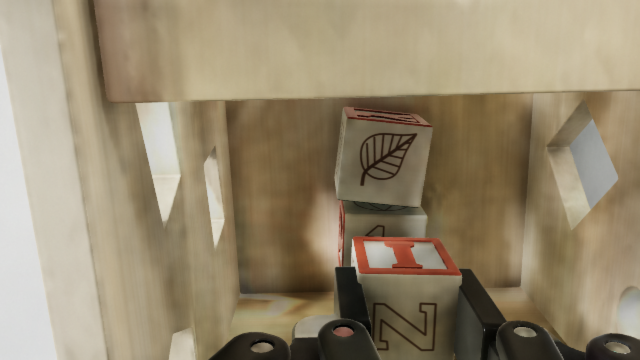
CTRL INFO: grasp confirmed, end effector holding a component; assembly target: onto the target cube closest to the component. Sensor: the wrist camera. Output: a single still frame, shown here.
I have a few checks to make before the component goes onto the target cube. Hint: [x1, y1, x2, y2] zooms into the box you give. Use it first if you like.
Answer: [270, 160, 460, 350]
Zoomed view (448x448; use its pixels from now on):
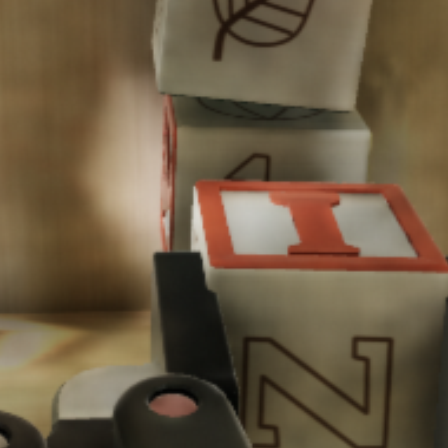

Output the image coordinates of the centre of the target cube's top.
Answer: [268, 221]

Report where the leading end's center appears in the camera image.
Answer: [291, 280]

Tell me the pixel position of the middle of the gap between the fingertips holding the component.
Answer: [306, 326]

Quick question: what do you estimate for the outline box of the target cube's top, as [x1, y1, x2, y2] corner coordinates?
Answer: [166, 126, 374, 312]

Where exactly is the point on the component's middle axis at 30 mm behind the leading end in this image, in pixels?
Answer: [325, 384]

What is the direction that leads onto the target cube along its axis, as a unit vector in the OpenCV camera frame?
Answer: [0.00, -0.25, 0.97]

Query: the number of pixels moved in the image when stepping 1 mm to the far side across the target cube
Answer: 6.0

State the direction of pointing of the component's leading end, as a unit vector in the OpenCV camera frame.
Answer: [-0.01, -0.25, 0.97]

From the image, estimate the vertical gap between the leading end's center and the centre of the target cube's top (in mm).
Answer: 14.6 mm

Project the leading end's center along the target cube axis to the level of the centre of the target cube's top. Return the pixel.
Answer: [278, 240]

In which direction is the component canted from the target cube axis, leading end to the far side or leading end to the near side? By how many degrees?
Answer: 0.0°

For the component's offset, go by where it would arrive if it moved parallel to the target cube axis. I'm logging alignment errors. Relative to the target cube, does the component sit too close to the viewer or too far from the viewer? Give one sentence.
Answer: It sits too far from the viewer.

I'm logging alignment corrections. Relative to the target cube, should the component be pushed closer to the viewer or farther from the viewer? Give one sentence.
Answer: It should be pushed closer to the viewer.

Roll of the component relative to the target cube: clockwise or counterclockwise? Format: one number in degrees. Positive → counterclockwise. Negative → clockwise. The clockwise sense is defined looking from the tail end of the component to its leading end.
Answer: -0.3

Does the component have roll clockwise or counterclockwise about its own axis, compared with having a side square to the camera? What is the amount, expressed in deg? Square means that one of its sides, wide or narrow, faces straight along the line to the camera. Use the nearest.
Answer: Clockwise, 20.1°

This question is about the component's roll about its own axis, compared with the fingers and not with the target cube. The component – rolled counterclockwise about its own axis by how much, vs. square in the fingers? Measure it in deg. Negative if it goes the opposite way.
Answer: -0.8

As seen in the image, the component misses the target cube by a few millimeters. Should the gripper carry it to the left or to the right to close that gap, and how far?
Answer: To the left, 0.6 mm

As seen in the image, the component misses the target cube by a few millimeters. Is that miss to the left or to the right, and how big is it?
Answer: To the right, 0.6 mm
